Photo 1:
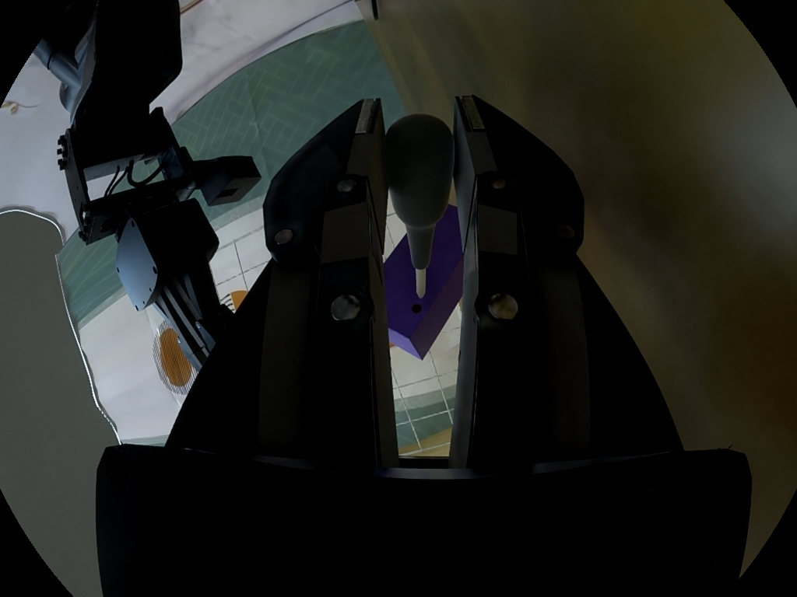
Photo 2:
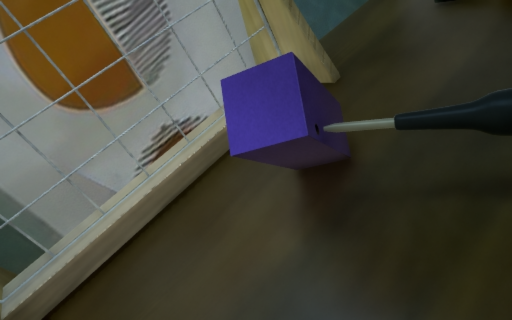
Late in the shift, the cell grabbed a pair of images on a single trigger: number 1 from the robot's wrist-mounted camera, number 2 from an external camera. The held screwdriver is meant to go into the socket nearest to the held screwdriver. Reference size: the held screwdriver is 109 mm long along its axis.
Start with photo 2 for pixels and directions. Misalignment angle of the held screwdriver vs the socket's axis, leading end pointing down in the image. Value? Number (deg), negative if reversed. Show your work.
Leading end at (323, 128)
50 mm back along its center line: (431, 119)
If it were straight, that would be at (429, 100)
The difference has a component of 19.0 px down in the image
At about 2.17 px/mm, that's 19.0 / 2.17 = 8.8 mm
Its back end leans asin(8.8 / 50) = 10° that way, so its leading end points up in the image
Answer: -10

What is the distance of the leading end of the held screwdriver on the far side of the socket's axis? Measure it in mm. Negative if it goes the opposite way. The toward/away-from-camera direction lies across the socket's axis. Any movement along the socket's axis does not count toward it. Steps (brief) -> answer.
Photo 2: leading end at (323, 128), socket at (317, 129)
Photo 1: leading end at (420, 296), socket at (416, 308)
Let g be the gap along the axis, d the offset away from photo 2's camera, and s the offset downward in photo 2
s ≈ 0.7 mm
In photo 2 it looks 3.4 mm out along the axis: 0.97 g + 0.25 d = 3.4
In photo 1 it looks 5.0 mm across the axis (right is positive): 0.63 d + 0.78 s = 5.0
Solving: g = 1.7 mm, d = 7.1 mm
Answer: 7.1

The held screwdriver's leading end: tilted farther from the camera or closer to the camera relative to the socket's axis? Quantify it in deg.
Closer, 1°
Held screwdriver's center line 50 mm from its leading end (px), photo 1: (420, 243)
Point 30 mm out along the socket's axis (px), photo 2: (378, 112)
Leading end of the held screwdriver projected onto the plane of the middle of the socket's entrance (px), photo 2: (320, 129)
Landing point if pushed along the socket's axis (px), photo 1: (421, 297)
